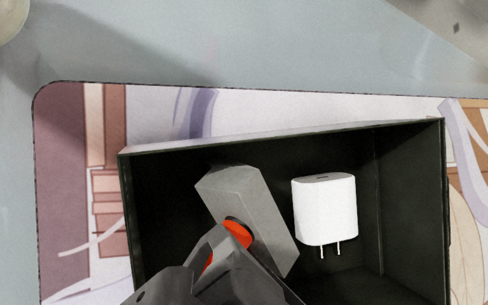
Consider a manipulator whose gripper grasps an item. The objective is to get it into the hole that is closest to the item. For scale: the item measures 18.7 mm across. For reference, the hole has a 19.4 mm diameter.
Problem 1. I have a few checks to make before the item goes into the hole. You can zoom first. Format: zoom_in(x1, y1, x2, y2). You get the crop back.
zoom_in(190, 170, 290, 270)
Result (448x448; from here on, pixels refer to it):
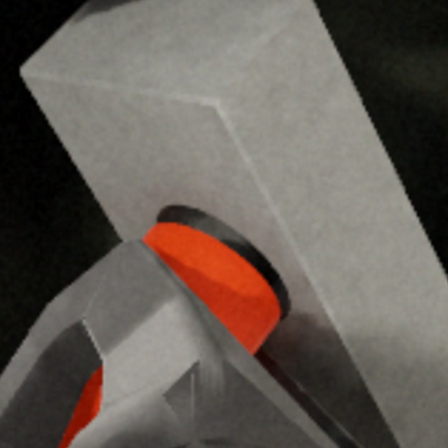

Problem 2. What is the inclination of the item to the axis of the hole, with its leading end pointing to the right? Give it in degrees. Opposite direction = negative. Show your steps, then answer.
Leading end at (212, 276)
10 mm back along its center line: (166, 343)
If it were straight, that would be at (162, 339)
The difference has a component of 5.7 px to the right
At about 8.76 px/mm, that's 5.7 / 8.76 = 0.7 mm
Its back end leans asin(0.7 / 10) = 4° that way, so its leading end points to the left
Answer: -4

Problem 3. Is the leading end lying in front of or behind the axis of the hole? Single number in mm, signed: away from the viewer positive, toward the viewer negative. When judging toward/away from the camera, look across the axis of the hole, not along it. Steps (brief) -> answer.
Leading end at (212, 276), hole at (221, 264)
Gap along the axis ≈ 0.7 mm
Pushed straight in, it lands at (216, 271)
Its miss has a component of 9.4 px away from the viewer
Scale that way ≈ 3.48 px/mm
Offset = 9.4 / 3.48 = 2.7 mm
Answer: 2.7

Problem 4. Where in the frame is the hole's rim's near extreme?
(244, 236)

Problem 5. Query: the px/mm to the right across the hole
8.6

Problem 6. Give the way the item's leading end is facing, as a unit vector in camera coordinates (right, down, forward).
[0.52, -0.64, 0.57]

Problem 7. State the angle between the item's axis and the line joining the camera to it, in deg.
67°

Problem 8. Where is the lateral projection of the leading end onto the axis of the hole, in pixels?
(218, 268)
